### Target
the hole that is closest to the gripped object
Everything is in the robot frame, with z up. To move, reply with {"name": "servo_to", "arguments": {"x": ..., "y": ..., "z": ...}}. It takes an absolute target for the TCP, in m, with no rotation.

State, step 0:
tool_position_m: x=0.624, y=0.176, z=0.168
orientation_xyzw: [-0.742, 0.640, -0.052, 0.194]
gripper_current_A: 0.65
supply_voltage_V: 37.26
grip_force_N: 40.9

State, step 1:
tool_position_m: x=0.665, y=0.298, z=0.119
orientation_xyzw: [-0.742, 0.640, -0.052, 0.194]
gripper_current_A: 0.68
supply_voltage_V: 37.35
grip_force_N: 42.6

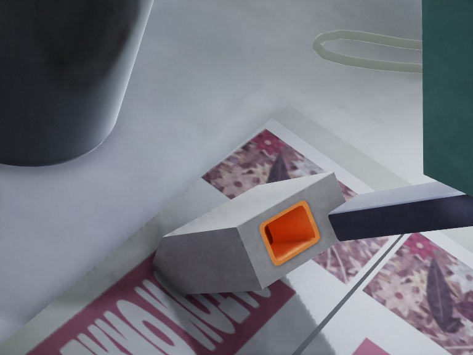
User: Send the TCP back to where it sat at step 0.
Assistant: {"name": "servo_to", "arguments": {"x": 0.624, "y": 0.176, "z": 0.168}}

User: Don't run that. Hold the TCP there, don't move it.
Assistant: {"name": "servo_to", "arguments": {"x": 0.665, "y": 0.298, "z": 0.119}}
